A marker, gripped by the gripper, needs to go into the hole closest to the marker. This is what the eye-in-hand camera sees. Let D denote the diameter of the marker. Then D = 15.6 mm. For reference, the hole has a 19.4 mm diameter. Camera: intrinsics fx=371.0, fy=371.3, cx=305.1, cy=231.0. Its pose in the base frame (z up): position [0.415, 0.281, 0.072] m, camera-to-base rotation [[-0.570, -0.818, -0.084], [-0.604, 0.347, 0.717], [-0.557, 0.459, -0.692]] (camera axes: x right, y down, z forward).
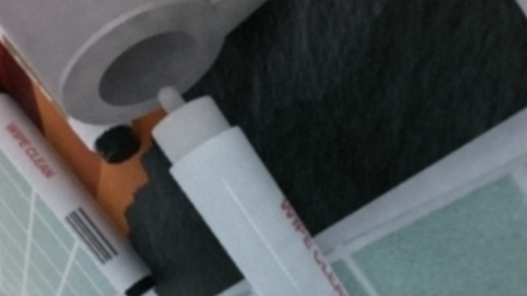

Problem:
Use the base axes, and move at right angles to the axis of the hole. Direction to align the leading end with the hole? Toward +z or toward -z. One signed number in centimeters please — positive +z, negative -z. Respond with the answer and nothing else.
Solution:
0.21
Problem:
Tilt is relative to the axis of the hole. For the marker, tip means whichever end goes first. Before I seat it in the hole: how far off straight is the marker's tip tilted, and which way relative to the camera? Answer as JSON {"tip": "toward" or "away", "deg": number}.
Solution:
{"tip": "toward", "deg": 7}
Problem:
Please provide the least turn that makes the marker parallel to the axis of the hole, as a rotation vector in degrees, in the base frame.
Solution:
[0, 4, 6]
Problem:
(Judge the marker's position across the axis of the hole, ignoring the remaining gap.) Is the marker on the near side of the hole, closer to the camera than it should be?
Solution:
No
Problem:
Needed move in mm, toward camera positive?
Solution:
3.4 mm
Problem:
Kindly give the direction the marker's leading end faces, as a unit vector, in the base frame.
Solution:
[0.99, -0.10, 0.06]
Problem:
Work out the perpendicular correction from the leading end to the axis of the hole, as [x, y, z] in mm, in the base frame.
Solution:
[0.0, -2.7, 2.1]
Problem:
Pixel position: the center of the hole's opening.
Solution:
(151, 71)
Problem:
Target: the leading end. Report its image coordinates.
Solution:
(162, 87)
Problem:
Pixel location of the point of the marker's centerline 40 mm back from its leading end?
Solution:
(281, 260)
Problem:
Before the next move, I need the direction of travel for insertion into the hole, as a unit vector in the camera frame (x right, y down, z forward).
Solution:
[-0.57, -0.82, -0.08]
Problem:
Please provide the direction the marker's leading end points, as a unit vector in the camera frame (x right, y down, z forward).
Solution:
[-0.54, -0.82, -0.20]
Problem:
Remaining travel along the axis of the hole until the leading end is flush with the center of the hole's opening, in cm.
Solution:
0.19 cm
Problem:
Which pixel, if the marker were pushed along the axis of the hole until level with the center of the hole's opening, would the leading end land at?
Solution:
(156, 79)
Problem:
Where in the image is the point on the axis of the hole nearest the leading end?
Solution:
(157, 80)
